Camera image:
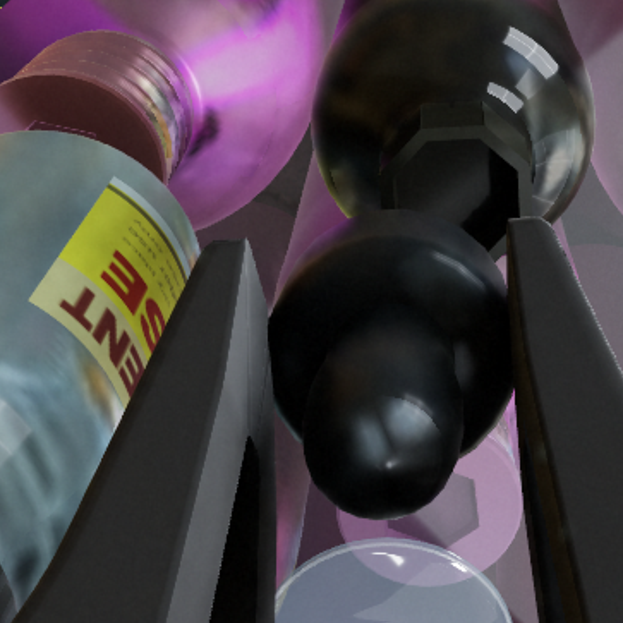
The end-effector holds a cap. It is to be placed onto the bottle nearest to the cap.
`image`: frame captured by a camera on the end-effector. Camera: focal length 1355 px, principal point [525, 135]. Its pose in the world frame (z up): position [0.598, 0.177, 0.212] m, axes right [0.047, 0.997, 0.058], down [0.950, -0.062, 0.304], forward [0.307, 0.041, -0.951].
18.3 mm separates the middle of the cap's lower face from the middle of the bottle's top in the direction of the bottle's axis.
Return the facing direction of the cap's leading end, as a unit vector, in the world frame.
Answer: [0.15, -0.01, -0.99]
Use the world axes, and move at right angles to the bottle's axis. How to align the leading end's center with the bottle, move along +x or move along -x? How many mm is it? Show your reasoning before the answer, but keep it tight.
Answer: Move right ≈ 5.7 mm, along [0.09, 1.00, 0.00]
Move to the far side ≈ -5.6 mm, along [1.00, -0.09, 0.00]
x: 5.7 × 0.09 + -5.6 × 1.0 = -5.1 mm
Answer: -x, 5.1 mm
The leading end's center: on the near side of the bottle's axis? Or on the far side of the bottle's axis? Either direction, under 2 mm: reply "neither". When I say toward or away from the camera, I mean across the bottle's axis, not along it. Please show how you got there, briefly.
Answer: Leading end at [396, 320], bottle at [456, 198]
Gap along the axis ≈ 18.3 mm
Pushed straight on, it lands at [401, 246]
Its miss has a component of 48.9 px to the far side
Scale that way ≈ 8.76 px/mm
Offset = 48.9 / 8.76 = 5.6 mm
Answer: Far side
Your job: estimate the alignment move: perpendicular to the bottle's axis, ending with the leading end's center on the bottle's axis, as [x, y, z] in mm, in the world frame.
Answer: [-5.0, 6.2, 0.0]
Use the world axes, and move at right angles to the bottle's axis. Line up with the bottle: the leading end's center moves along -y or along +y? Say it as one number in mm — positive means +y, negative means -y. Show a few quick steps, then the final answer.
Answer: Move right ≈ 5.7 mm, along [0.09, 1.00, 0.00]
Move to the far side ≈ -5.6 mm, along [1.00, -0.09, 0.00]
y: 5.7 × 1.0 + -5.6 × -0.09 = 6.2 mm
Answer: 6.2
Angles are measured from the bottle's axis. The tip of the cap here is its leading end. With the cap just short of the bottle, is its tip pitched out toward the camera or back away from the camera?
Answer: Back away from the camera
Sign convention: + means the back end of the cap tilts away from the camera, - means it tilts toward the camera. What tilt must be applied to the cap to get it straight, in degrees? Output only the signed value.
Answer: +9
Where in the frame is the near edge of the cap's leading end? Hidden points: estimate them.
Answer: [398, 206]
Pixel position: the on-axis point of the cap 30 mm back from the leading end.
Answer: [382, 440]
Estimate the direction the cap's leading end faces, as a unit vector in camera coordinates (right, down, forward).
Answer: [-0.06, -0.16, 0.99]
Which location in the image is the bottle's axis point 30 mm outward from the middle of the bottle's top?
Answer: [459, 321]
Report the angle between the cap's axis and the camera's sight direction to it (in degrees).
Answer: 17°
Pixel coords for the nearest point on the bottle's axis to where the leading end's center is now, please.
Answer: [458, 267]
